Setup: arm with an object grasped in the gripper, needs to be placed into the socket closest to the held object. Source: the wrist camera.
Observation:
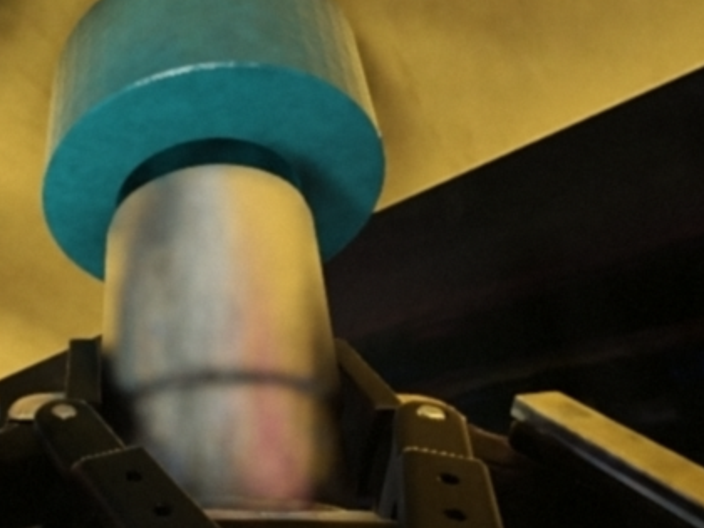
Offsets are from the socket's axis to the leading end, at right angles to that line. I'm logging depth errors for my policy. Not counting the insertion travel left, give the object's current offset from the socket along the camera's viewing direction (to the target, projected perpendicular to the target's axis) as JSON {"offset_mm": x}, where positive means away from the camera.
{"offset_mm": -14.0}
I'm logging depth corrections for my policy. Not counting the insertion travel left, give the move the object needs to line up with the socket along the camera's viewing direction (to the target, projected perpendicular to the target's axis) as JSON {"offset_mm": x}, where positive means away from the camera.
{"offset_mm": 14.0}
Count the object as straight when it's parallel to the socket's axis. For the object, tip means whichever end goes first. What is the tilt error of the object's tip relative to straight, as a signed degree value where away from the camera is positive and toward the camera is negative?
-4°
